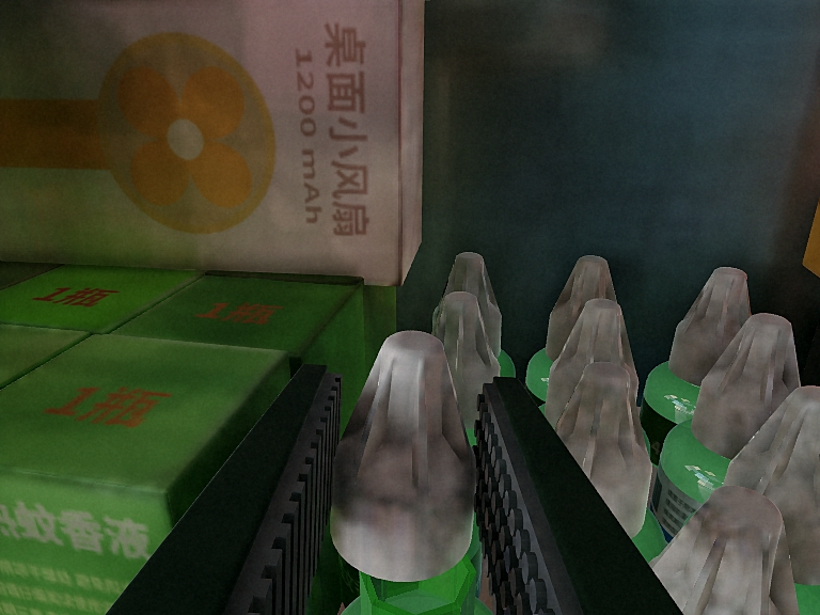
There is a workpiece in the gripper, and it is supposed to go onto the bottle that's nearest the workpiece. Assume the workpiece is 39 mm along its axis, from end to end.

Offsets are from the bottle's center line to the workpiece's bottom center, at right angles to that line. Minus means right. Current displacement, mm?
3 mm
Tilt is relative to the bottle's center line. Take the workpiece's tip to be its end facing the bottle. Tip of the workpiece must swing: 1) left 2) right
2
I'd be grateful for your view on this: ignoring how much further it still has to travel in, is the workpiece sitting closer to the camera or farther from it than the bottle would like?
farther
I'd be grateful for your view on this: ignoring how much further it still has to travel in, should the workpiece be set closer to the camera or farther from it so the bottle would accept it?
closer
